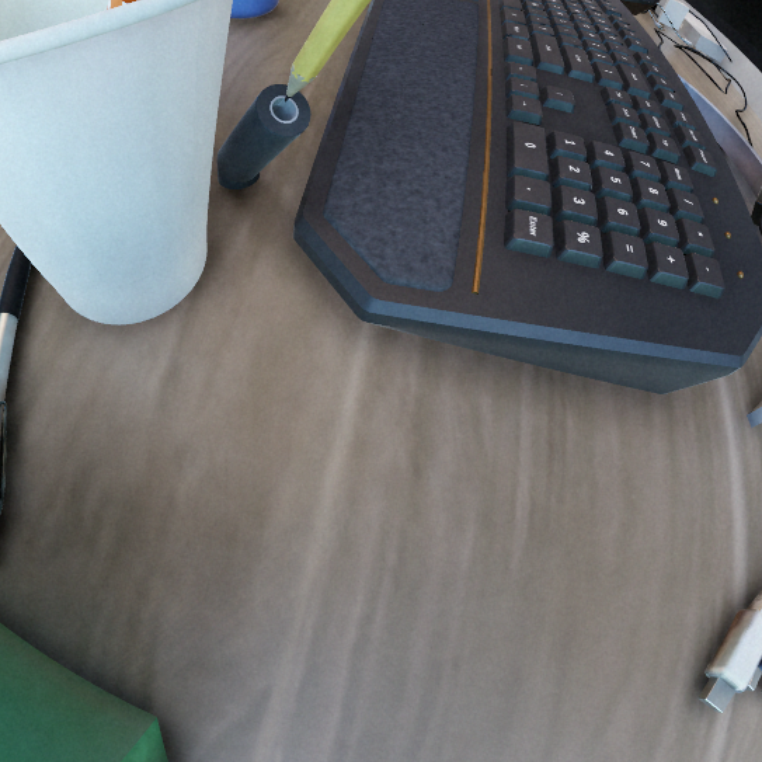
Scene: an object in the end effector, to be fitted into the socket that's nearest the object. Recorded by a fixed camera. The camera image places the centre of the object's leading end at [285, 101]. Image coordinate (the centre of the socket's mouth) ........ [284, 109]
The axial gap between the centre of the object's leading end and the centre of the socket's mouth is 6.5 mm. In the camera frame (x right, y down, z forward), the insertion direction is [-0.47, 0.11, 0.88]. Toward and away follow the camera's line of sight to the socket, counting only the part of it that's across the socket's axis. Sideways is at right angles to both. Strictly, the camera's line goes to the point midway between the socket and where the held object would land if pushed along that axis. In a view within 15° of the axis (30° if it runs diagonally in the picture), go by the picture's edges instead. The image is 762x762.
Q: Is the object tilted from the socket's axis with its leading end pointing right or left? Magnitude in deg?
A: 6° right
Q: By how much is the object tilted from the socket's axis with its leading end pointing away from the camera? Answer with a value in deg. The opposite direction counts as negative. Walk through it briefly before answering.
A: If it were straight, the object would be seen about 35° from end-on
It's seen about 38° from end-on
Its tail end leans 38 - 35 = 3° farther from the camera, so its leading end points closer to the camera
Answer: -3
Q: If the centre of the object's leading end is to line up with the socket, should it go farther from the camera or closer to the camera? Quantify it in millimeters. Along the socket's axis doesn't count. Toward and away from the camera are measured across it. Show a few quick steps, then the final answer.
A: Leading end at [285, 101], socket at [284, 109]
Gap along the axis ≈ 6.5 mm
Pushed straight in, it lands at [277, 109]
Its miss has a component of 4.8 px closer to the camera
Scale that way ≈ 2.64 px/mm
Offset = 4.8 / 2.64 = 1.8 mm
Answer: 1.8 mm farther
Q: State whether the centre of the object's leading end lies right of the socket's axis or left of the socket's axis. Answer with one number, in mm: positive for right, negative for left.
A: -1.6
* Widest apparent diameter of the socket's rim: 26 px
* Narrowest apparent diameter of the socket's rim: 21 px
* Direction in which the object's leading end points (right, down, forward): [-0.41, 0.21, 0.89]
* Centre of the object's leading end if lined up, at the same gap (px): [292, 100]
